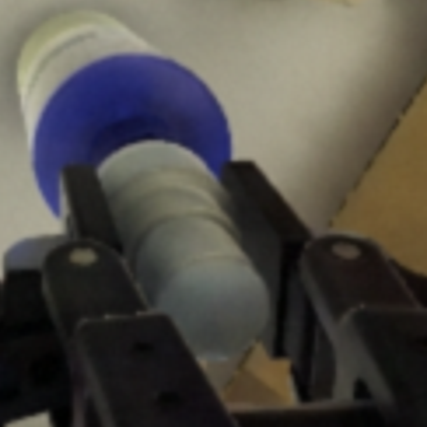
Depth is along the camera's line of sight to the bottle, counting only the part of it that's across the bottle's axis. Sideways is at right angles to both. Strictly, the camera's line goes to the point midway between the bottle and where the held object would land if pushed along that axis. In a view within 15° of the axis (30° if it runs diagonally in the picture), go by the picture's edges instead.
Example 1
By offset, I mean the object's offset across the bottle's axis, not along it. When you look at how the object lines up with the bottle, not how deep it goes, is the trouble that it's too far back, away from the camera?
No

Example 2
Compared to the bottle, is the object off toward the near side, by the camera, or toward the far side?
Toward the near side, 1.5 mm.

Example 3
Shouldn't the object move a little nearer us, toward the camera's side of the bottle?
No

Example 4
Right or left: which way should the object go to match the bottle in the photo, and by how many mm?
Right, 2.3 mm

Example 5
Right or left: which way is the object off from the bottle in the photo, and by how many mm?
Left, 2.3 mm
